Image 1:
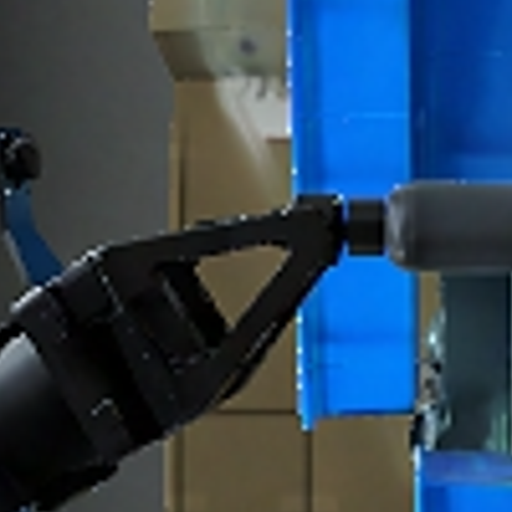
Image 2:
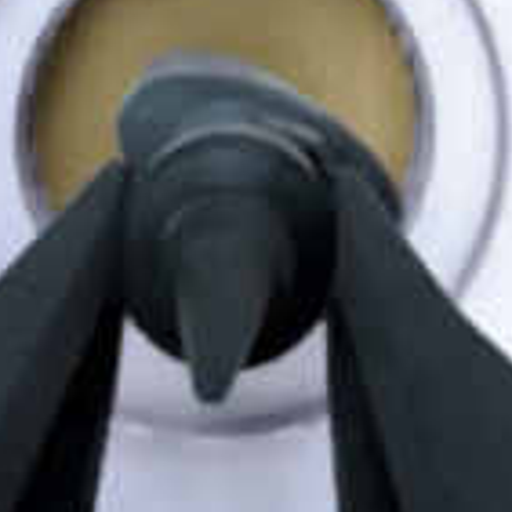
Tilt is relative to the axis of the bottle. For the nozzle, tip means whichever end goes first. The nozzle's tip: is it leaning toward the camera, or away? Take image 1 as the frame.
toward

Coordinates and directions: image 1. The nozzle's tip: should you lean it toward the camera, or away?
away

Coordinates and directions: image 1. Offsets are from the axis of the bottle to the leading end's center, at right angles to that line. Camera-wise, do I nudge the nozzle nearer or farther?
nearer

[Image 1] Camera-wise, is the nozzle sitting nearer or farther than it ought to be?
farther

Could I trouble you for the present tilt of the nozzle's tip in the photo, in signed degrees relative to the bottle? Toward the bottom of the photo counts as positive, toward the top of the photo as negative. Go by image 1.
+2.8°

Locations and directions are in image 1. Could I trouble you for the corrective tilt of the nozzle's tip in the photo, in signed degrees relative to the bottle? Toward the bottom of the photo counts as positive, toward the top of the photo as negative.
-2.8°

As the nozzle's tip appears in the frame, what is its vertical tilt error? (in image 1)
Tip tilted down

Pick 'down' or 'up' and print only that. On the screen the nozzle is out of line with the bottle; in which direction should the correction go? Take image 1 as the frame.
up
